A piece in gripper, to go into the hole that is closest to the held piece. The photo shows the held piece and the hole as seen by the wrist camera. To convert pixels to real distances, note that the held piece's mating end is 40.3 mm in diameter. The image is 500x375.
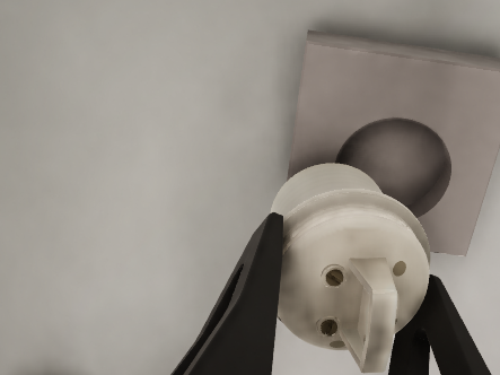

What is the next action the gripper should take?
Tilt the piece's tail end 9° left, pivoting on its leading end. Shift the piece 24.3 mm right and 8.1 mm towards the camera. Then push it straight in.
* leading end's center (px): [327, 216]
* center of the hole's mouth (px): [392, 173]
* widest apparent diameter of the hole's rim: 118 px
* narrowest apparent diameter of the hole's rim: 105 px
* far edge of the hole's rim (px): [398, 223]
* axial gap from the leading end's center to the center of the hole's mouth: 9.5 mm
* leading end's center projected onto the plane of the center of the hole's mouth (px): [327, 202]
